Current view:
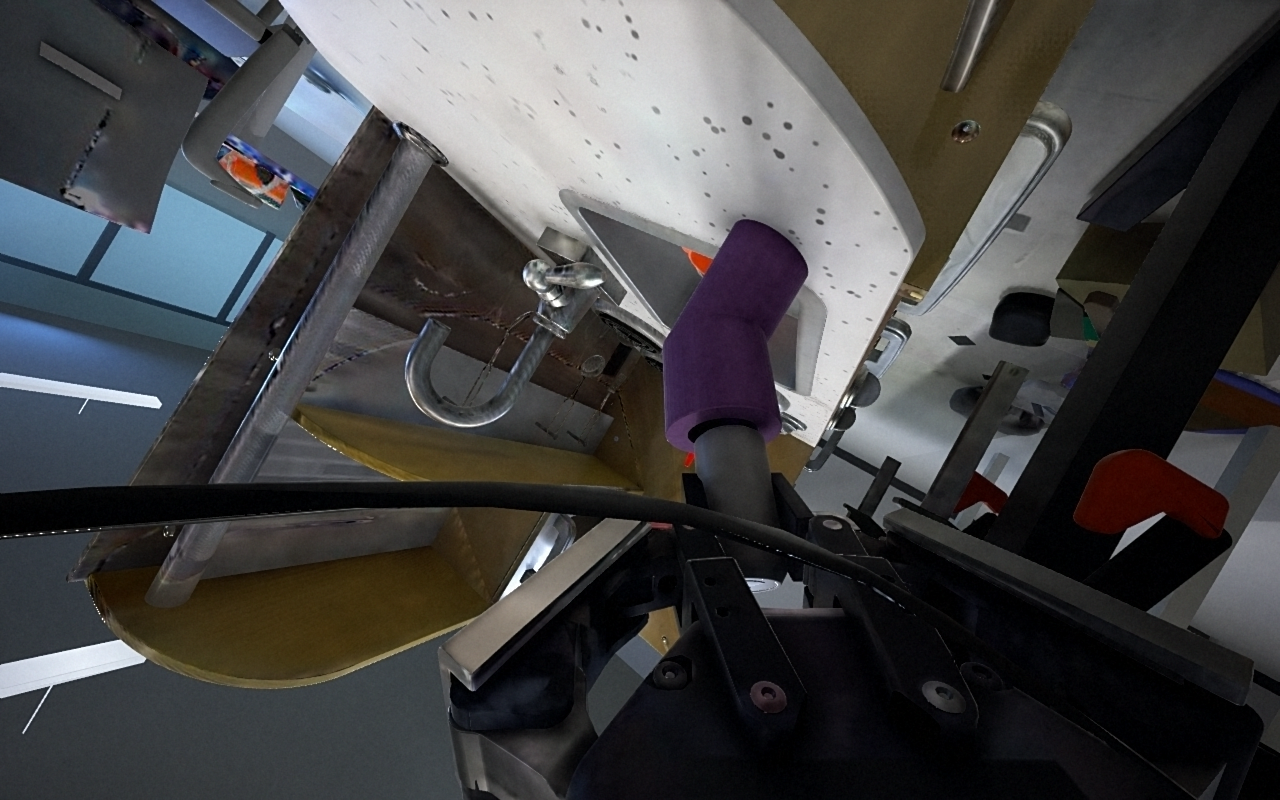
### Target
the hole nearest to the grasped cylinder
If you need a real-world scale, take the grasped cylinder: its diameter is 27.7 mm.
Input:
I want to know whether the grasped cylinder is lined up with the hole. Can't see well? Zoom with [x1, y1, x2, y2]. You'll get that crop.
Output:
[590, 360, 870, 640]
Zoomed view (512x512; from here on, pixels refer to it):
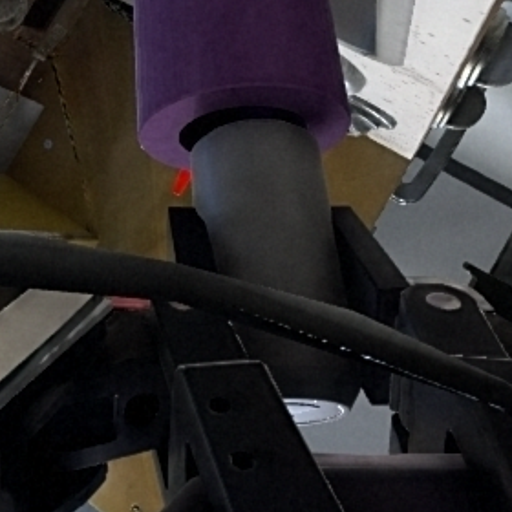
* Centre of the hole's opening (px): (242, 135)
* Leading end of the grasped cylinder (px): (252, 147)
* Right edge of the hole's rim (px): (308, 128)
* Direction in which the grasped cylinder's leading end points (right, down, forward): [0.01, -0.81, 0.58]
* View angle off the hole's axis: 66°
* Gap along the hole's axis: 4 mm
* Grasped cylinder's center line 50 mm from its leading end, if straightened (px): (281, 393)
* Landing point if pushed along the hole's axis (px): (251, 130)
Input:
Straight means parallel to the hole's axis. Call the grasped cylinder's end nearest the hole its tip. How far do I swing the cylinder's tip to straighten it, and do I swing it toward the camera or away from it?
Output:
6°, toward the camera
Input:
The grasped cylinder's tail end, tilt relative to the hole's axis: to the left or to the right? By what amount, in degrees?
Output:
0°
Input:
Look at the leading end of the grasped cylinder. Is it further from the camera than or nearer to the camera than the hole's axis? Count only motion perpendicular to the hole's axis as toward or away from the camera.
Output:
Nearer
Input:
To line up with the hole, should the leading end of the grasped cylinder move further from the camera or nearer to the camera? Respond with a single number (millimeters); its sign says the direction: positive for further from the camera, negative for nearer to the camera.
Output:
2
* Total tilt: 6°
